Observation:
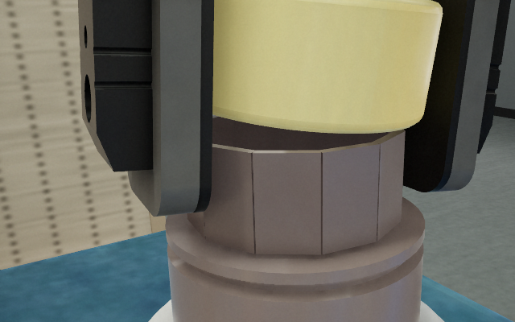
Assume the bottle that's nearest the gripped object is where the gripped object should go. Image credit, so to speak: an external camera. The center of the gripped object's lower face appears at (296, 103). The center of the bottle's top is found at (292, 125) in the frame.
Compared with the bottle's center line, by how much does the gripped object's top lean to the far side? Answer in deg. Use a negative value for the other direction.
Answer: -1
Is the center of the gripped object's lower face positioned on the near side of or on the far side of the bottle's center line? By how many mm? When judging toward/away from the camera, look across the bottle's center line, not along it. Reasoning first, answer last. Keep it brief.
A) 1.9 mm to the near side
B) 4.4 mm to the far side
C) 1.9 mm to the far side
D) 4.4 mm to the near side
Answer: Leading end at (296, 103), bottle at (292, 125)
Gap along the axis ≈ 2.7 mm
Pushed straight on, it lands at (296, 119)
Its miss has a component of 5.6 px to the far side
Scale that way ≈ 1.26 px/mm
Offset = 5.6 / 1.26 = 4.4 mm
=> B
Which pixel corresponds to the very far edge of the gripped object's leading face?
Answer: (295, 84)
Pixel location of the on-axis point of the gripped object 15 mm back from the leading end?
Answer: (307, 9)
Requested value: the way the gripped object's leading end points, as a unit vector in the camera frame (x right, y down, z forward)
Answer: [-0.09, 0.95, 0.30]
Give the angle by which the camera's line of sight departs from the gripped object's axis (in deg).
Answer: 79 degrees
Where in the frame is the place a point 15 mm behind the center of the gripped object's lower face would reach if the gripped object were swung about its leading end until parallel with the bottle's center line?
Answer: (295, 8)
